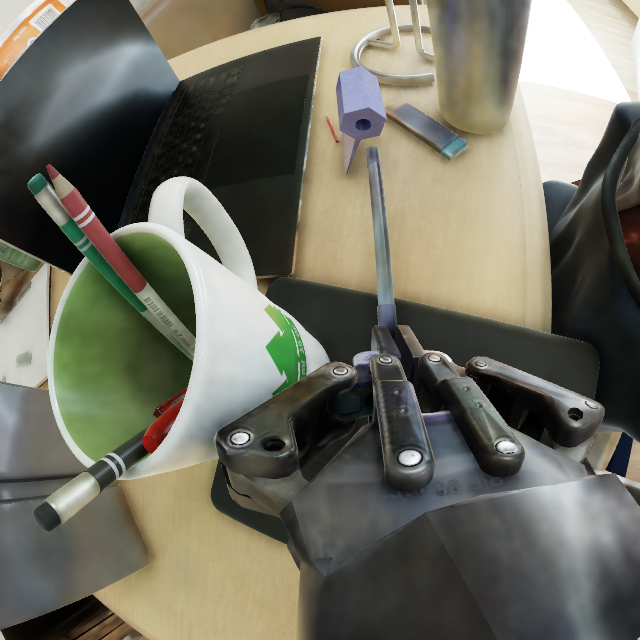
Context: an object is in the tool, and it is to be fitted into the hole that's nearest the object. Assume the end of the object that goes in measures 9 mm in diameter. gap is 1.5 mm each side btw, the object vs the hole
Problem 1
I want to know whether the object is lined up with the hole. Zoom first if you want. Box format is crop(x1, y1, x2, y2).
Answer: crop(300, 90, 400, 190)
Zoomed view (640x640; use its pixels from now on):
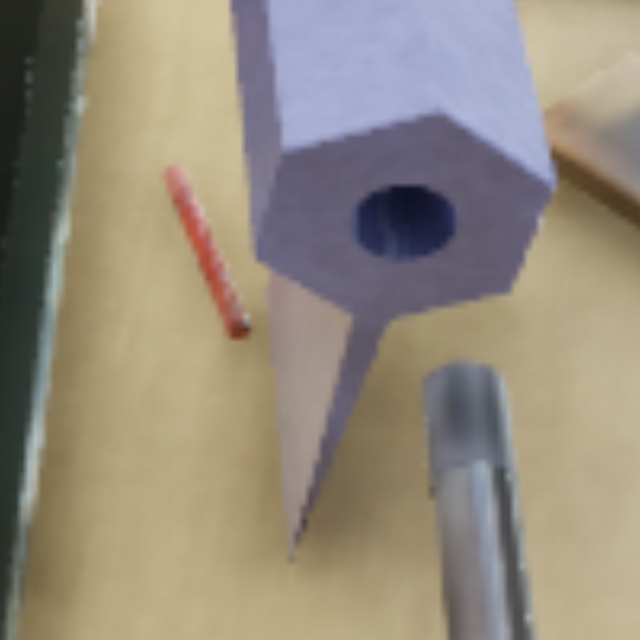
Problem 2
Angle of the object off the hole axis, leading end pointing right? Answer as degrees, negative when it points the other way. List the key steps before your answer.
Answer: Leading end at (461, 382)
30 mm back along its center line: (487, 601)
If it were straight, that would be at (493, 598)
The difference has a component of 6.0 px left
At about 10.05 px/mm, that's 6.0 / 10.05 = 0.6 mm
Its rear end leans asin(0.6 / 30) = 1° that way, so its leading end points right
Answer: 1
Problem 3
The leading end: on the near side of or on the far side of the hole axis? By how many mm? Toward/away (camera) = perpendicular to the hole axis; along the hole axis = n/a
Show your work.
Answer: Leading end at (461, 382), hole at (403, 223)
Gap along the axis ≈ 23.5 mm
Pushed straight in, it lands at (438, 237)
Its miss has a component of 18.3 px to the far side
Scale that way ≈ 6.22 px/mm
Offset = 18.3 / 6.22 = 2.9 mm
Answer: 2.9 mm to the far side
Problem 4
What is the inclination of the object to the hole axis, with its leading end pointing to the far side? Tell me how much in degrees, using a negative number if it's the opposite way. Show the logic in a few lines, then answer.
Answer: If it were straight, the object would be seen about 47° from end-on
It's seen about 48° from end-on
Its rear end leans 48 - 47 = 1° to the far side, so its leading end points to the near side
Answer: -1
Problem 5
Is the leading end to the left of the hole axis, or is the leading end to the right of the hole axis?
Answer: Right
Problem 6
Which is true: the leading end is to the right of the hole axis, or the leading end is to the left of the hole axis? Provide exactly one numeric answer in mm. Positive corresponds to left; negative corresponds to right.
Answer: -3.7
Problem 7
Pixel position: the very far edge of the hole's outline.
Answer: (409, 259)
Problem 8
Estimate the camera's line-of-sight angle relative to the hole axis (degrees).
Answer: 43
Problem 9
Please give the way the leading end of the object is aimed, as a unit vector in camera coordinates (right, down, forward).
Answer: [-0.01, -0.98, 0.22]
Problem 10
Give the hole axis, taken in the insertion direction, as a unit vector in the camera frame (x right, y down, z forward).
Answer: [-0.02, -0.97, 0.24]
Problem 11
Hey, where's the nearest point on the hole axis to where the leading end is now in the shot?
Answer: (424, 367)
